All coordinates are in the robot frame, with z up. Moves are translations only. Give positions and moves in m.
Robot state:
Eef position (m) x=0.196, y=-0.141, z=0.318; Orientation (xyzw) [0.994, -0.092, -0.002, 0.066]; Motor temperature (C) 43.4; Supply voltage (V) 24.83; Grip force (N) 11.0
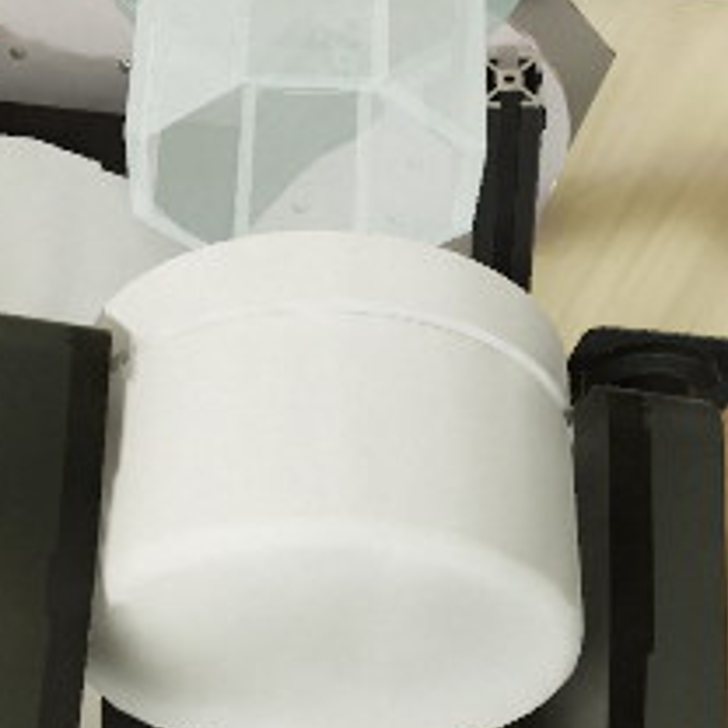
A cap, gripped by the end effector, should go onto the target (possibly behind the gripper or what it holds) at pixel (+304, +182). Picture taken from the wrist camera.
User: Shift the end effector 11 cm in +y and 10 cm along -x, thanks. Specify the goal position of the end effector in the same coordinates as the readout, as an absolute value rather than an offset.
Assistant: x=0.096, y=-0.031, z=0.318
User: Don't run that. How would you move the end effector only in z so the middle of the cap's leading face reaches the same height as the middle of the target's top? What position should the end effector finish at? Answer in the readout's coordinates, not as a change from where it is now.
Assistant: x=0.196, y=-0.141, z=0.303
